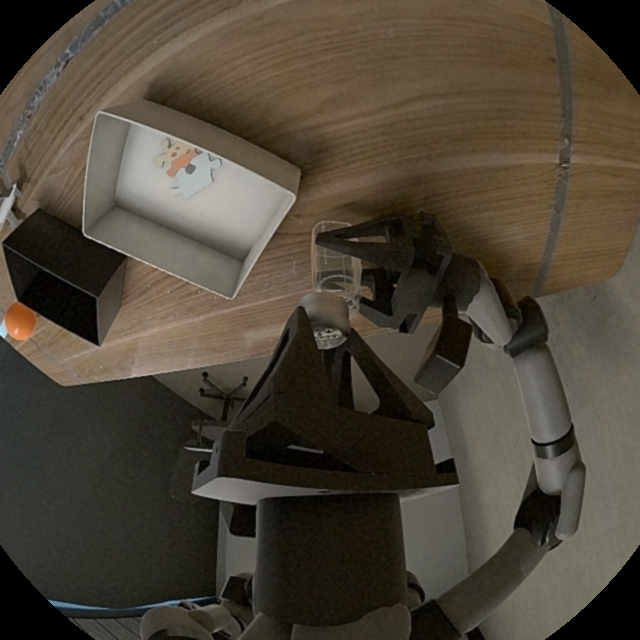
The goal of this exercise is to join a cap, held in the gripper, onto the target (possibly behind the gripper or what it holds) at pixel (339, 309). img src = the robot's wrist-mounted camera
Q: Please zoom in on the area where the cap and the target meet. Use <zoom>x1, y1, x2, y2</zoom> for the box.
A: <zoom>250, 250, 380, 380</zoom>
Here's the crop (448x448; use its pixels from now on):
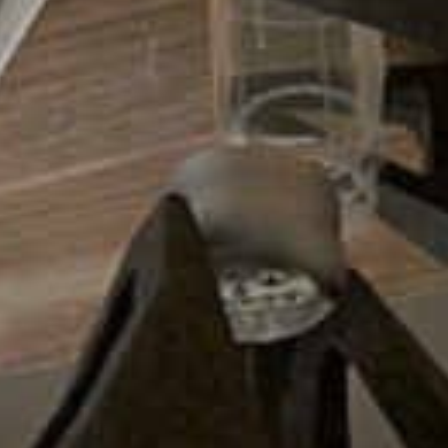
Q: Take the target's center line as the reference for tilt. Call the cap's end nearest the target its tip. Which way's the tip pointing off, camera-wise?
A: Toward the camera.
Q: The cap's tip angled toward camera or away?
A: toward
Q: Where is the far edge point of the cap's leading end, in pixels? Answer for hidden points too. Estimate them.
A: [255, 261]
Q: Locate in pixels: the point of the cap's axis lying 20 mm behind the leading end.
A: [246, 296]
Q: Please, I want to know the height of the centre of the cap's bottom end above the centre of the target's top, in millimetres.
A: 18.0 mm
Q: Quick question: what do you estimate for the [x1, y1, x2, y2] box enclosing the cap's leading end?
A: [159, 143, 340, 261]
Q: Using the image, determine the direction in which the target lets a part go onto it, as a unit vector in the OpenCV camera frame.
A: [-0.01, -0.75, 0.66]
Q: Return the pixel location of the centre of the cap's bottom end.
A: [250, 206]
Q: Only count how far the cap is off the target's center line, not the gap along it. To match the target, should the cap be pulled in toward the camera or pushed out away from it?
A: Pushed out
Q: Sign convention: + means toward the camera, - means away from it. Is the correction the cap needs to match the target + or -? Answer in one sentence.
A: The correction is -.
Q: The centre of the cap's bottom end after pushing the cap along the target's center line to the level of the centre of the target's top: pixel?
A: [248, 139]
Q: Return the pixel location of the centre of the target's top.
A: [306, 204]
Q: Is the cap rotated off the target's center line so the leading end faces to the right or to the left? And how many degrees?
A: Right, 3 deg
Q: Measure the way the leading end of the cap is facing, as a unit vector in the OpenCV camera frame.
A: [0.04, -0.79, 0.62]
